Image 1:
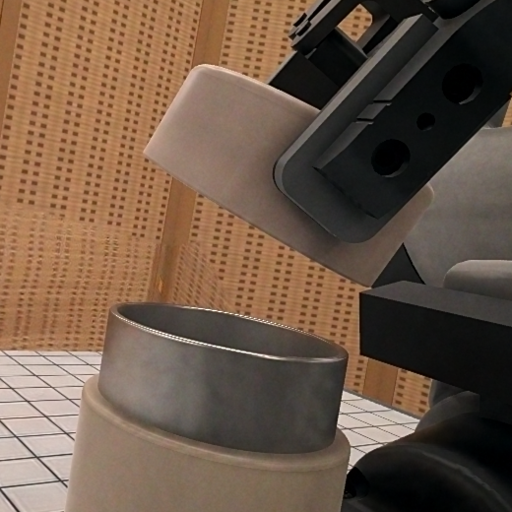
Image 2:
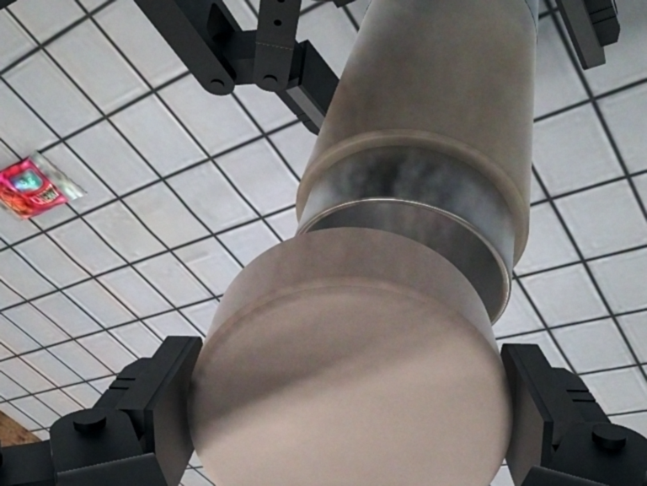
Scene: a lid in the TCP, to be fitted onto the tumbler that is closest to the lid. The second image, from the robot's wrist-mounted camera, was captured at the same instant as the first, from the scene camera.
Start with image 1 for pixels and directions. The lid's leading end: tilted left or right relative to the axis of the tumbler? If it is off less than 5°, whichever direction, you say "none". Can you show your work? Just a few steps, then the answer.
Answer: Leading end at [250, 217]
10 mm back along its center line: [272, 182]
If it were straight, that would be at [257, 177]
The difference has a component of 16.4 px right
At about 4.17 px/mm, that's 16.4 / 4.17 = 3.9 mm
Its rear end leans asin(3.9 / 10) = 23° that way, so its leading end points left
So: Left
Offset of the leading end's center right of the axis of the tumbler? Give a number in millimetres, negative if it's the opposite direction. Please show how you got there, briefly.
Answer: Leading end at [250, 217], tumbler at [223, 325]
Gap along the axis ≈ 27.4 mm
Pushed straight on, it lands at [233, 323]
Its miss has a component of 9.1 px right
Scale that way ≈ 4.17 px/mm
Offset = 9.1 / 4.17 = 2.2 mm
So: 2.2
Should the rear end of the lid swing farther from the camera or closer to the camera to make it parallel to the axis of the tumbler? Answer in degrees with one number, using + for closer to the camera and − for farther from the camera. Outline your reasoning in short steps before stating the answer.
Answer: If it were straight, the lid would be seen about 92° from end-on
It's seen about 88° from end-on
Its rear end leans 92 - 88 = 4° closer to the camera, so its leading end points farther from the camera
So: -4
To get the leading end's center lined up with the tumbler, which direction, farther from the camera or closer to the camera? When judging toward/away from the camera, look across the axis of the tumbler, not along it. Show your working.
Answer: Image 1: leading end at [250, 217], tumbler at [223, 325]
Image 2: leading end at [350, 356], tumbler at [396, 282]
Let g be the gap along the axis, d the offset away from image 1's camera, and s the offset to the right in image 1
s ≈ 2.2 mm
In image 1 it looks 28.2 mm out along the axis: 0.99 g + 0.15 d = 28.2
In image 2 it looks -6.6 mm across the axis (right is positive): -0.99 d + 0.15 s = -6.6
Solving: g = 27.4 mm, d = 7.0 mm
So: Closer
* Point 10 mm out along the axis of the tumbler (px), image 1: [230, 285]
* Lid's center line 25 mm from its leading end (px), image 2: [347, 427]
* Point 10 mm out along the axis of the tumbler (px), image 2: [389, 312]
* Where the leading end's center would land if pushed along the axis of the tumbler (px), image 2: [372, 268]
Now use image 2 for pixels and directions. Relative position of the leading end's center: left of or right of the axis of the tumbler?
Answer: Left
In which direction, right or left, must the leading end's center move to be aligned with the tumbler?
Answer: Right
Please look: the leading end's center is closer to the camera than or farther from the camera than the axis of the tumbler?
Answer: Closer
